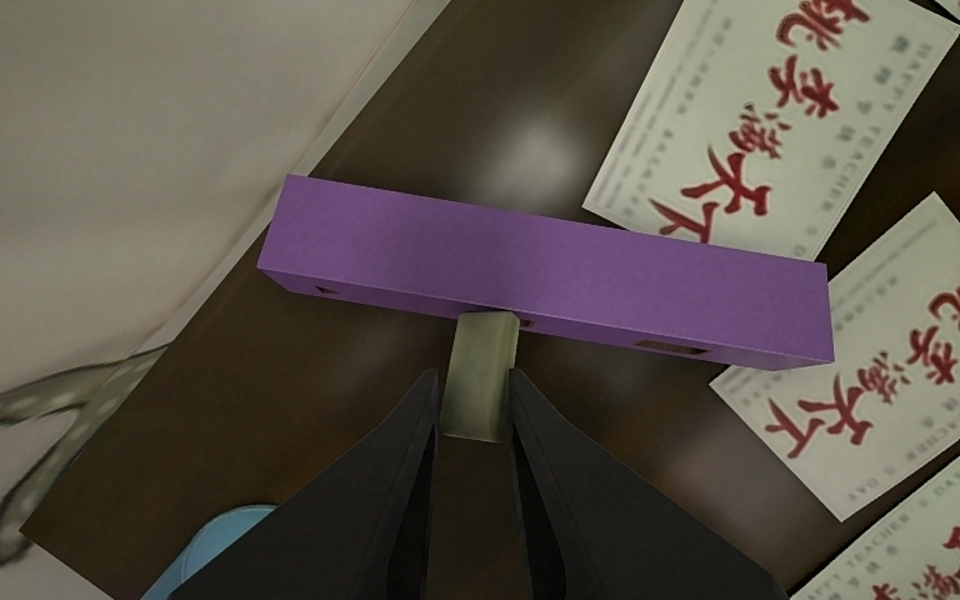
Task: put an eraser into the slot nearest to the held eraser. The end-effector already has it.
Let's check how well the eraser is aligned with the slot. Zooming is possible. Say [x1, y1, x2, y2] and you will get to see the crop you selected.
[370, 290, 570, 490]
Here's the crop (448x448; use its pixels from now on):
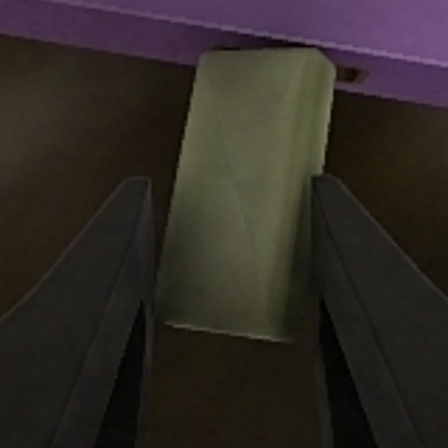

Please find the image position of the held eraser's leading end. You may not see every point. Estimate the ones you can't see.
(267, 56)

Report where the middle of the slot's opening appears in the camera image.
(288, 65)

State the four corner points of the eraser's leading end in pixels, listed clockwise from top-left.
(197, 47), (319, 44), (340, 65), (222, 67)

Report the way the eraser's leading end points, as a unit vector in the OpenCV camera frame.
[0.16, -0.91, 0.37]

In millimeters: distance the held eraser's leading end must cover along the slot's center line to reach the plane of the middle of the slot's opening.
1.4 mm

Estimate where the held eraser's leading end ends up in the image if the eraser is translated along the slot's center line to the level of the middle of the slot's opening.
(269, 46)

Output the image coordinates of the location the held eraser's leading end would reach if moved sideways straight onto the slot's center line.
(287, 75)

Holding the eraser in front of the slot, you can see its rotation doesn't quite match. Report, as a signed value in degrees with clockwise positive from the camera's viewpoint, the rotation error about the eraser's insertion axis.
-30.9 degrees

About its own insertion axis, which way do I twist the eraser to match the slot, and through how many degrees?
Clockwise, through 30.9 degrees.

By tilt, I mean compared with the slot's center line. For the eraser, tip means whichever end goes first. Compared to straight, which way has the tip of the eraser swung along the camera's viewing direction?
Away from the camera

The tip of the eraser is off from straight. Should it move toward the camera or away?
toward

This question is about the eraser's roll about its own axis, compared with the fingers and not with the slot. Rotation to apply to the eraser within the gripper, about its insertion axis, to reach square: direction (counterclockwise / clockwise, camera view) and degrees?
clockwise, 27.8°

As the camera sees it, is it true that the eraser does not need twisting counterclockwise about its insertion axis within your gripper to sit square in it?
Yes

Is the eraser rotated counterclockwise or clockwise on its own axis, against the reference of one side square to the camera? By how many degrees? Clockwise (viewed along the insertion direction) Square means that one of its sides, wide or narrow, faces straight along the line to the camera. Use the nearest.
28.9° counterclockwise

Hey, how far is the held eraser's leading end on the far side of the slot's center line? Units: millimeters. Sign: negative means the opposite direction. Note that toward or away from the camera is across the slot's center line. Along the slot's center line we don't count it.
-9.1

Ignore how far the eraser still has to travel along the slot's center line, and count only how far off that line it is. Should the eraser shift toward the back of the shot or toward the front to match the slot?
Toward the back
